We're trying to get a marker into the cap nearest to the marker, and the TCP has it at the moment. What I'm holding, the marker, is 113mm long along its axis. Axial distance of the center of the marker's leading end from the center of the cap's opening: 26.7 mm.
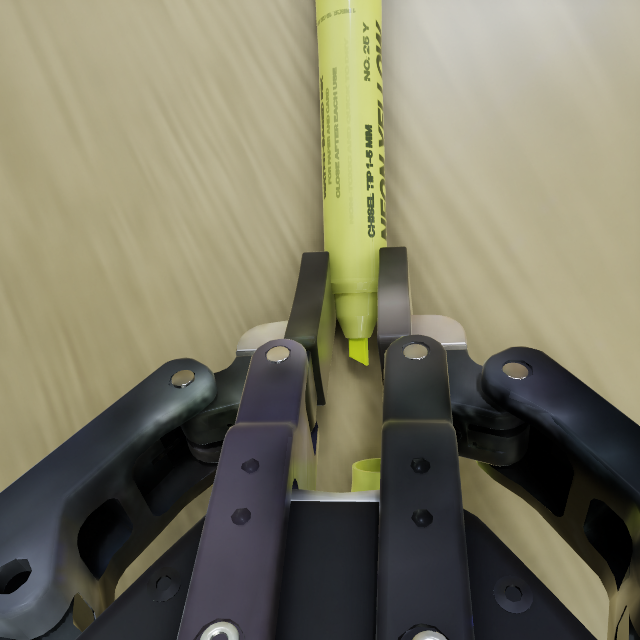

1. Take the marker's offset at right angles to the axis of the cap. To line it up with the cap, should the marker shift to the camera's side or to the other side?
the camera's side
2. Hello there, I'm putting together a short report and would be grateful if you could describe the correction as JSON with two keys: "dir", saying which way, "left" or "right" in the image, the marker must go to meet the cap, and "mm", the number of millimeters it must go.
{"dir": "right", "mm": 3.3}
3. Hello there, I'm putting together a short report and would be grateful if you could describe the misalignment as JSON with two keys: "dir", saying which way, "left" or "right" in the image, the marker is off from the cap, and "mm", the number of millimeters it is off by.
{"dir": "left", "mm": 3.3}
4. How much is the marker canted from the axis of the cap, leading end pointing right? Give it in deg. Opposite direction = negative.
-1
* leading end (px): (362, 365)
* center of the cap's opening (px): (379, 465)
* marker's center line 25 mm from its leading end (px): (359, 273)
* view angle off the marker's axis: 84°
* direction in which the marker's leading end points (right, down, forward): [0.03, 1.00, 0.02]
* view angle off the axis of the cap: 75°
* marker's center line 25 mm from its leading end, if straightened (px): (358, 273)
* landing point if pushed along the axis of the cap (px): (367, 463)
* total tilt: 1°
